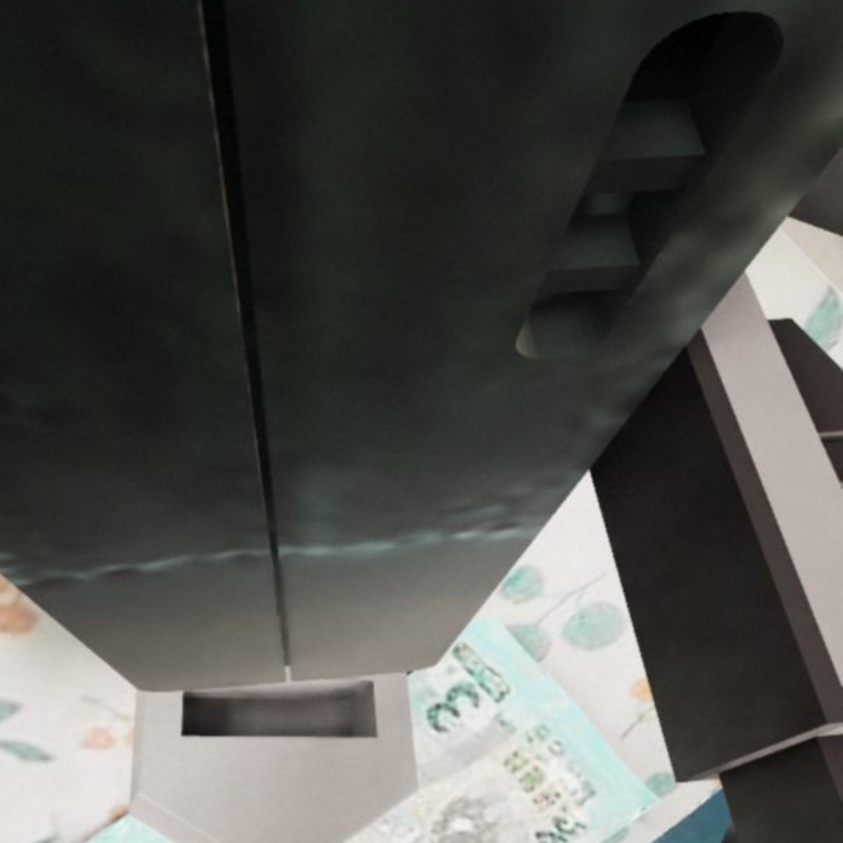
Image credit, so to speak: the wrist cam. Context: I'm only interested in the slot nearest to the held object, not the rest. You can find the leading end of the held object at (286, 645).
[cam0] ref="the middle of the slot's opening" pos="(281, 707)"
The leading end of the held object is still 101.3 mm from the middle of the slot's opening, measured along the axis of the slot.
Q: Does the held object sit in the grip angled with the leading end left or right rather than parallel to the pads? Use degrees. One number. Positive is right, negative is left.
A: 0
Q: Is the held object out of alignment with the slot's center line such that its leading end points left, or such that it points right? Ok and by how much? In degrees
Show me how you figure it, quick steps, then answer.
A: Leading end at (286, 645)
50 mm back along its center line: (279, 582)
If it were straight, that would be at (348, 555)
The difference has a component of 66.8 px left
At about 5.95 px/mm, that's 66.8 / 5.95 = 11.2 mm
Its rear end leans asin(11.2 / 50) = 13° that way, so its leading end points right
Answer: right, 13°
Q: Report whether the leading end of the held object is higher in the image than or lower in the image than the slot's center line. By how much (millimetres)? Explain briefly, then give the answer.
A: Leading end at (286, 645), slot at (281, 707)
Gap along the axis ≈ 101.3 mm
Pushed straight in, it lands at (220, 740)
Its miss has a component of 36.4 px down in the image
Scale that way ≈ 3.16 px/mm
Offset = 36.4 / 3.16 = 11.5 mm
Answer: lower, 11.5 mm
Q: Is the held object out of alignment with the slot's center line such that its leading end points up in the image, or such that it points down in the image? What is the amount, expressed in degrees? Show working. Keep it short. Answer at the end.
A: Leading end at (286, 645)
50 mm back along its center line: (279, 582)
If it were straight, that would be at (348, 555)
The difference has a component of 29.4 px down in the image
At about 5.69 px/mm, that's 29.4 / 5.69 = 5.2 mm
Its rear end leans asin(5.2 / 50) = 6° that way, so its leading end points up in the image
Answer: up, 6°
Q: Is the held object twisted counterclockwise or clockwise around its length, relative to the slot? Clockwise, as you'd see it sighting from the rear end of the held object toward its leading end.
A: counterclockwise
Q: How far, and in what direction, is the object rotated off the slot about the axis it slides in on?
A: 3 degrees counterclockwise
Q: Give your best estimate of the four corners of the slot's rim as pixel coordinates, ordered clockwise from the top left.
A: (183, 676), (373, 680), (377, 737), (181, 736)
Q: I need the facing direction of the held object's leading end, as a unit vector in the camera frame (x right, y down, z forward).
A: [-0.01, 0.42, 0.91]
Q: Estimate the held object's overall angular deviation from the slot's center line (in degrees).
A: 14°
